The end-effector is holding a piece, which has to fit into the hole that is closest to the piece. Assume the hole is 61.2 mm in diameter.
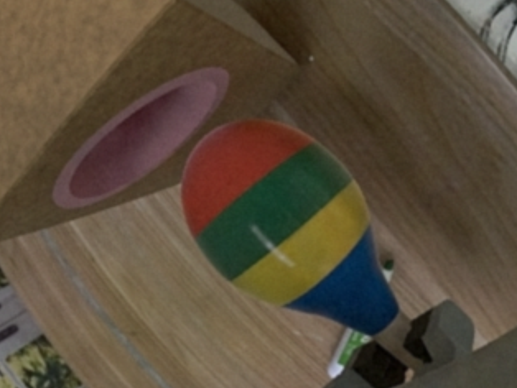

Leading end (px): (207, 137)
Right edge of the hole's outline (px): (216, 87)
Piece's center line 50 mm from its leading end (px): (301, 240)
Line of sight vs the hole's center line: 74°
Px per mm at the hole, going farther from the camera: 0.9

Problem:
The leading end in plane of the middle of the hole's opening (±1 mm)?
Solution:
No
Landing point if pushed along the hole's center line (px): (192, 120)

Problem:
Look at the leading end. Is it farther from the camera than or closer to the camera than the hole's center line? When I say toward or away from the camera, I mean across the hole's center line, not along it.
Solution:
Farther

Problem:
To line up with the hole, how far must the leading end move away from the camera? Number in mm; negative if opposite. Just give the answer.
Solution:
-13

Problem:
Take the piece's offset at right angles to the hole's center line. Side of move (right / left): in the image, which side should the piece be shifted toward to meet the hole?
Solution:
Left

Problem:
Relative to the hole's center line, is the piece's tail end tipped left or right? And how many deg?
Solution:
0°

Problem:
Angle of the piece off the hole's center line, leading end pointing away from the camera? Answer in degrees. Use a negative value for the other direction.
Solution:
4

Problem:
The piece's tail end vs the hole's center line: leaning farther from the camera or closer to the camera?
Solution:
Closer
